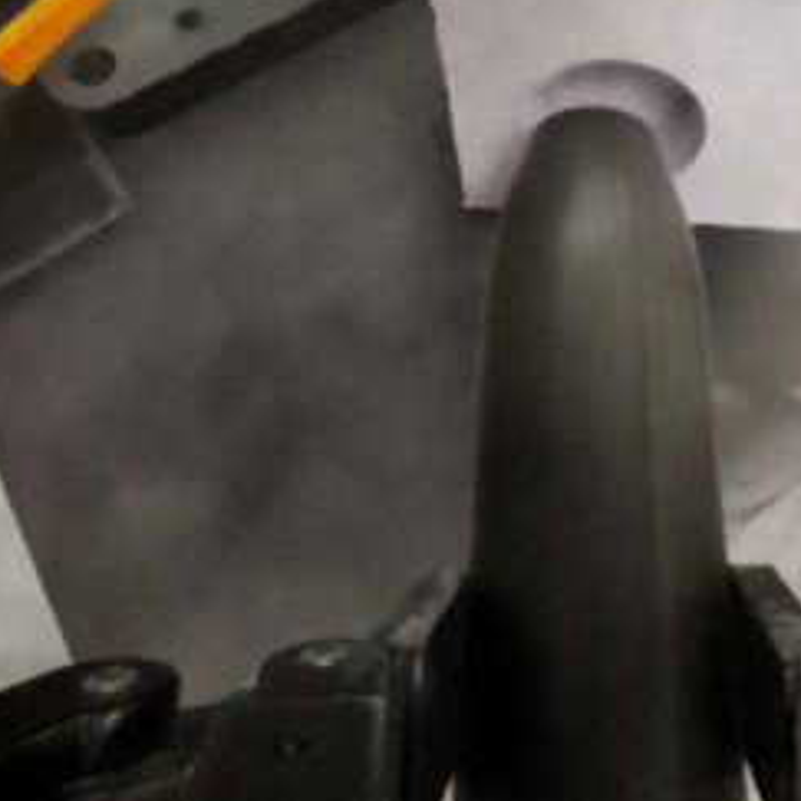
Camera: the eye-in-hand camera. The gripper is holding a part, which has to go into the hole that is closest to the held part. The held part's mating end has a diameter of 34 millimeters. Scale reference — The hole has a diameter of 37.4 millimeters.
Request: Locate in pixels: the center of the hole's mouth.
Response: (612, 130)
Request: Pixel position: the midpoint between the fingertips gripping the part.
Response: (596, 641)
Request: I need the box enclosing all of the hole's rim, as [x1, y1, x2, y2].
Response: [519, 60, 707, 189]
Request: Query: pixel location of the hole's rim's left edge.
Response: (517, 122)
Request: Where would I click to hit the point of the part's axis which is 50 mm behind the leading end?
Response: (594, 392)
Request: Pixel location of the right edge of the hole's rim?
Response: (708, 138)
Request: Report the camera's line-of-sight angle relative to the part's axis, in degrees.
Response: 57°
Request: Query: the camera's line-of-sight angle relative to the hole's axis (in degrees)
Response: 48°
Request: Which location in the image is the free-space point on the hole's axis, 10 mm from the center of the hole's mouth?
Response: (609, 169)
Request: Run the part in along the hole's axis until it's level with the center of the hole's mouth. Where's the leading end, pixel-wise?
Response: (592, 130)
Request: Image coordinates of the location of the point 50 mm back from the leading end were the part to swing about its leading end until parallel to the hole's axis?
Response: (567, 375)
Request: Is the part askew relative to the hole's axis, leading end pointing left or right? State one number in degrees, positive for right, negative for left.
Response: -5
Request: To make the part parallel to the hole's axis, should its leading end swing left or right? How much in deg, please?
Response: right, 5°
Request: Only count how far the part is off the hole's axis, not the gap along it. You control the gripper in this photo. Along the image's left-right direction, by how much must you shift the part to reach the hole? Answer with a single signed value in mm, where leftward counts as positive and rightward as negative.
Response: -4 mm
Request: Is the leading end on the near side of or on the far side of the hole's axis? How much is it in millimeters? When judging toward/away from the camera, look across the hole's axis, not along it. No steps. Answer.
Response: 0 mm
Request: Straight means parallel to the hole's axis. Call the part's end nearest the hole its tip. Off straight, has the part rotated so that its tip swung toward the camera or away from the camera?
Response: Toward the camera
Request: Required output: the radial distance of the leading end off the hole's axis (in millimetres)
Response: 4 mm
